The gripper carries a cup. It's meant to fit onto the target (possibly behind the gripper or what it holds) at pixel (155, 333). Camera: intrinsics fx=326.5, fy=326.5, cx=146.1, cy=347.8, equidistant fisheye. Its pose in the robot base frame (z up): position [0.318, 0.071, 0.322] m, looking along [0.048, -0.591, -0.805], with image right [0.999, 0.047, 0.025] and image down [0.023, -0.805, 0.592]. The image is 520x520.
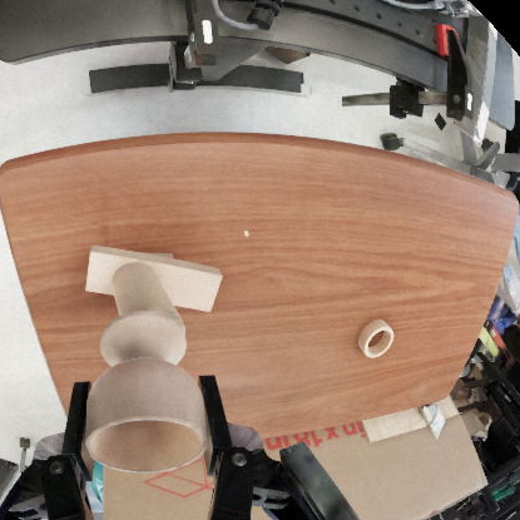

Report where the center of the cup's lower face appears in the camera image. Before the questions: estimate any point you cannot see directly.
[143, 342]

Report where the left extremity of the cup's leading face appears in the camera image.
[101, 344]

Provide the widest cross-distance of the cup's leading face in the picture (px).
84 px

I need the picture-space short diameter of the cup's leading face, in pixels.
60 px

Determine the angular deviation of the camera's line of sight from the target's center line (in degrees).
34°

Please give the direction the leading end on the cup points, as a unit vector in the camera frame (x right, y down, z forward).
[-0.03, -0.71, 0.70]

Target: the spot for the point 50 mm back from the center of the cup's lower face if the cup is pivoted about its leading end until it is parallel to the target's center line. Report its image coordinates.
[145, 420]

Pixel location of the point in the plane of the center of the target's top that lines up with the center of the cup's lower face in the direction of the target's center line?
[142, 331]

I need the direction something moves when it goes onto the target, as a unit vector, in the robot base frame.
[0.00, 0.00, -1.00]

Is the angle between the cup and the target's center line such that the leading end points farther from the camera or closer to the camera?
closer

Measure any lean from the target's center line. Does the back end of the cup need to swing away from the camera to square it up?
No

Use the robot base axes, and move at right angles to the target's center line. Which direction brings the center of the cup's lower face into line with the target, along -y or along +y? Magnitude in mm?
-y, 1.2 mm

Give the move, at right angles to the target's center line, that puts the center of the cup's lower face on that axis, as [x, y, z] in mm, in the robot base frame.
[6.3, -1.2, 0.0]

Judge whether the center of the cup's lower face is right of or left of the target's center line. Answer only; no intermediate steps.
left

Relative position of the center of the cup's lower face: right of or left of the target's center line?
left

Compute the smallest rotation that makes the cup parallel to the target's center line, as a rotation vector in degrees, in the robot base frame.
[-9, -1, 0]

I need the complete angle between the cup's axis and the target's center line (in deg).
9°
